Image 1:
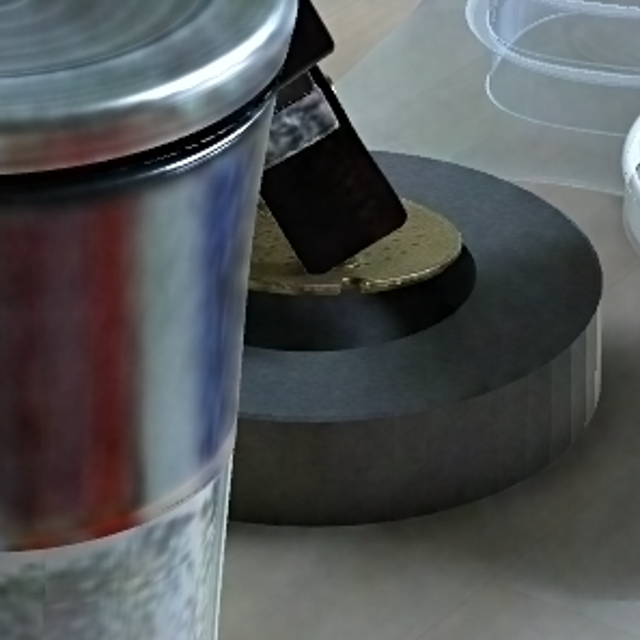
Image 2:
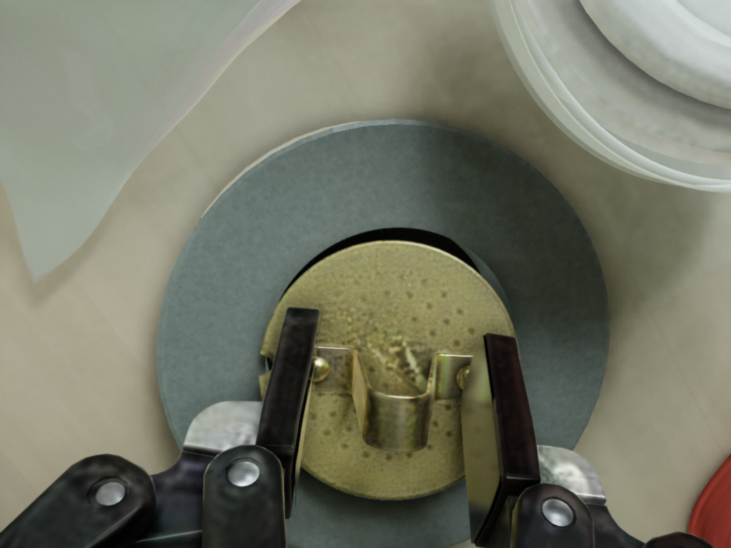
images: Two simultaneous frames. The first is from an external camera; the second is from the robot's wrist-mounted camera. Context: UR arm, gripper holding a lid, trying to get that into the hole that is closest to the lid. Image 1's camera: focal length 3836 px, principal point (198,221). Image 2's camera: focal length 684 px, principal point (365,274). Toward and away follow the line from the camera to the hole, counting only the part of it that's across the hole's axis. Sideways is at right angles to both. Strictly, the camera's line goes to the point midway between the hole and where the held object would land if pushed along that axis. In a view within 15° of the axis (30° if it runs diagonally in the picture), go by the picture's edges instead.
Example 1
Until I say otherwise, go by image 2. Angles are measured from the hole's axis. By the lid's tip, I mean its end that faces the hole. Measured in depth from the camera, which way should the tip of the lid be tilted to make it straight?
Toward the camera

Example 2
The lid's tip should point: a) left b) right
a
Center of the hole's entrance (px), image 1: (318,273)
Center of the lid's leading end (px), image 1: (306,244)
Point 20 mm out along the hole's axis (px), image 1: (316,180)
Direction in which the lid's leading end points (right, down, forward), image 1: [-0.04, 0.94, 0.33]
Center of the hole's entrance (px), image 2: (395,355)
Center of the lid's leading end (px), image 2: (390,370)
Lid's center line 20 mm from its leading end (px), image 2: (398,393)
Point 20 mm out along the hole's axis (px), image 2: (414,386)
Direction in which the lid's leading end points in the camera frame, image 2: [-0.03, -0.09, 1.00]
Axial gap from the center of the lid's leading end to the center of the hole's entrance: 5.6 mm
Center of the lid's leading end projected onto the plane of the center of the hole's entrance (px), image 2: (386,362)
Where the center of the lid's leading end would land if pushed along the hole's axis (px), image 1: (306,270)

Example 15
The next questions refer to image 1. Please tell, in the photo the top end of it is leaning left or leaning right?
right

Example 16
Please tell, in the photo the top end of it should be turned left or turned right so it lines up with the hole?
left
